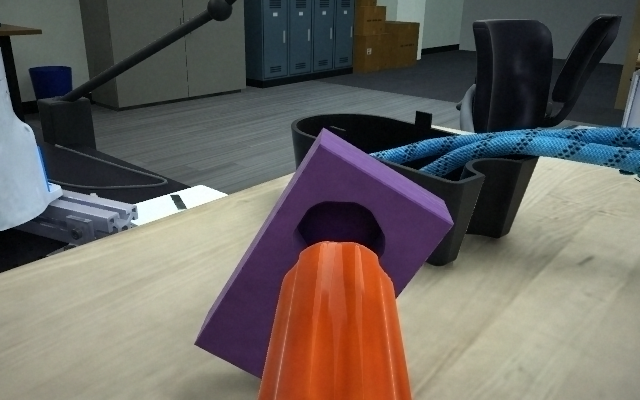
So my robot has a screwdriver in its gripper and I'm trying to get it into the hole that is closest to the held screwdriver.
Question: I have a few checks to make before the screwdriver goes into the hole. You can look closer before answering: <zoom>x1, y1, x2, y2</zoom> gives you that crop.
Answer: <zoom>200, 80, 520, 400</zoom>
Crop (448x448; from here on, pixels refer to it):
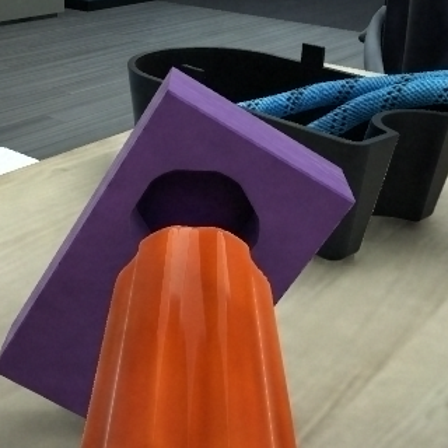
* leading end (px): (192, 282)
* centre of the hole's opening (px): (194, 227)
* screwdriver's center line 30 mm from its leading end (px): (190, 377)
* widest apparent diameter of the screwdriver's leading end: 133 px
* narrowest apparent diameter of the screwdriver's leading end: 115 px
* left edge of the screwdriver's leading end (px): (126, 279)
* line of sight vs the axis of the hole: 26 deg
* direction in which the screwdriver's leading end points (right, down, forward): [0.04, -0.36, 0.93]
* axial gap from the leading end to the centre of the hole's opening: 42 mm
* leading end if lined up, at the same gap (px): (189, 320)
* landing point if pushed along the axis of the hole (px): (196, 196)

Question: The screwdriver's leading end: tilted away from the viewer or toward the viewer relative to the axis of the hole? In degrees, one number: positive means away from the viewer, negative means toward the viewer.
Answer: 0

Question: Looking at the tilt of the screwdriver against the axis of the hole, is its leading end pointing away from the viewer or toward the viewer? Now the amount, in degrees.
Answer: 0 deg

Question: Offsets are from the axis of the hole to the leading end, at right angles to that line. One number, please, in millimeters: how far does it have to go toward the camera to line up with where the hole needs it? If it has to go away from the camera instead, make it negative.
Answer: -9 mm
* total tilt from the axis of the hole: 1 deg
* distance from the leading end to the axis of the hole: 9 mm
